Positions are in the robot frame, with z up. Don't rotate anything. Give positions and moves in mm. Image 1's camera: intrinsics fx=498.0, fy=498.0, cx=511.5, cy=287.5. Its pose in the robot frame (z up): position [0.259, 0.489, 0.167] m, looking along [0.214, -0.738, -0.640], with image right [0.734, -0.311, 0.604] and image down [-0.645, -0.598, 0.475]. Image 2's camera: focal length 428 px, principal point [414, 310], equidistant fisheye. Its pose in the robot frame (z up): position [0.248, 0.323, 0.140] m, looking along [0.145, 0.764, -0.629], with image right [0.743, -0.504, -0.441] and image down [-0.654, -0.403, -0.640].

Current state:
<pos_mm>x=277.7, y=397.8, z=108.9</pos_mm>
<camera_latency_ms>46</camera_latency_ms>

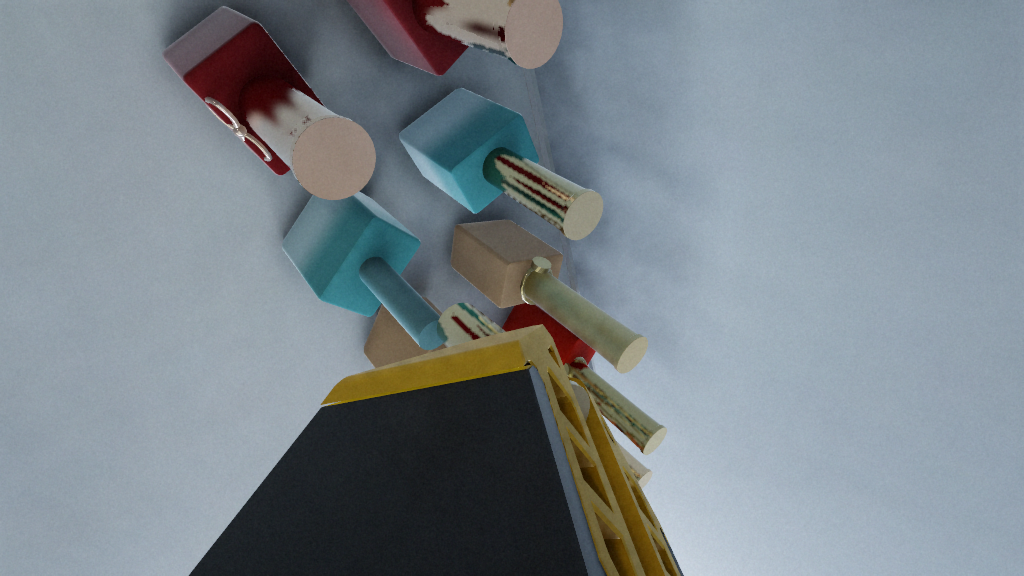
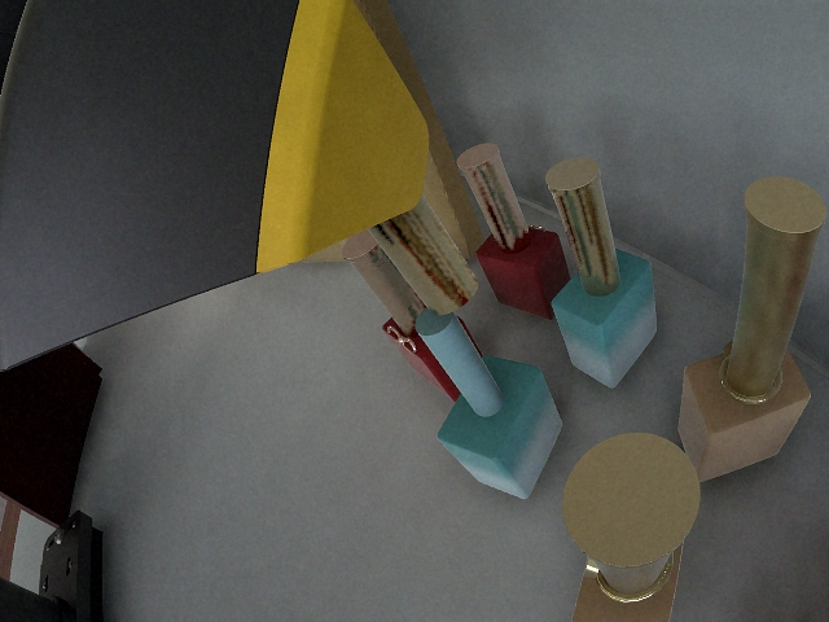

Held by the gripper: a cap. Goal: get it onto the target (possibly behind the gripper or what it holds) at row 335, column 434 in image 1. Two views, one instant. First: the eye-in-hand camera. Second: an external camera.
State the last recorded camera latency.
46 ms
